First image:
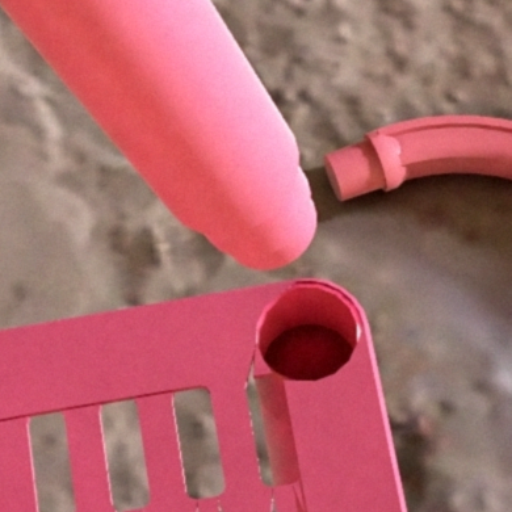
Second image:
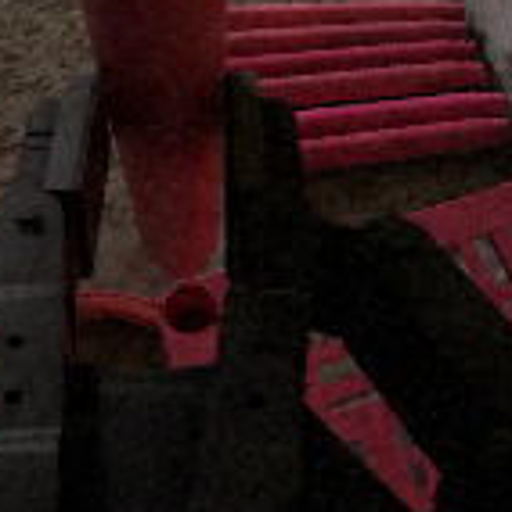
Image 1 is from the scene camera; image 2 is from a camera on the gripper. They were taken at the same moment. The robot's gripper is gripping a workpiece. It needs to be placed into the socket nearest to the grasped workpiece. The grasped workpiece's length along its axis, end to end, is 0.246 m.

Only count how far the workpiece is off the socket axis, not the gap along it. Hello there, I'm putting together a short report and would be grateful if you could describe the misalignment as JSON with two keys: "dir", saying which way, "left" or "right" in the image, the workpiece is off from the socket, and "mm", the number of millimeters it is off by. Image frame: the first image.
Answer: {"dir": "left", "mm": 5}

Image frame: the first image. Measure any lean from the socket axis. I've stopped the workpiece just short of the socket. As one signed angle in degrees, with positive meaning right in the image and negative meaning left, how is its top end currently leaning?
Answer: -13.1°

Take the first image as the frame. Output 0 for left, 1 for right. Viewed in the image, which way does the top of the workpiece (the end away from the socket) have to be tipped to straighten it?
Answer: 1

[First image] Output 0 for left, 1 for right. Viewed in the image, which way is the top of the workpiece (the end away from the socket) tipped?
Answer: 0
